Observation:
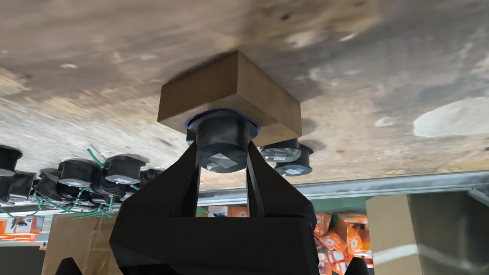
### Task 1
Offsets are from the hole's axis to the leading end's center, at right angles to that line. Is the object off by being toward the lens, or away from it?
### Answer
Toward the lens, 4 mm.
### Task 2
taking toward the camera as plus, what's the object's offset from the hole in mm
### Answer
+4 mm
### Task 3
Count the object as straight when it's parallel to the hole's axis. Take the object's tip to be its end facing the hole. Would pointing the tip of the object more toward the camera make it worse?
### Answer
No
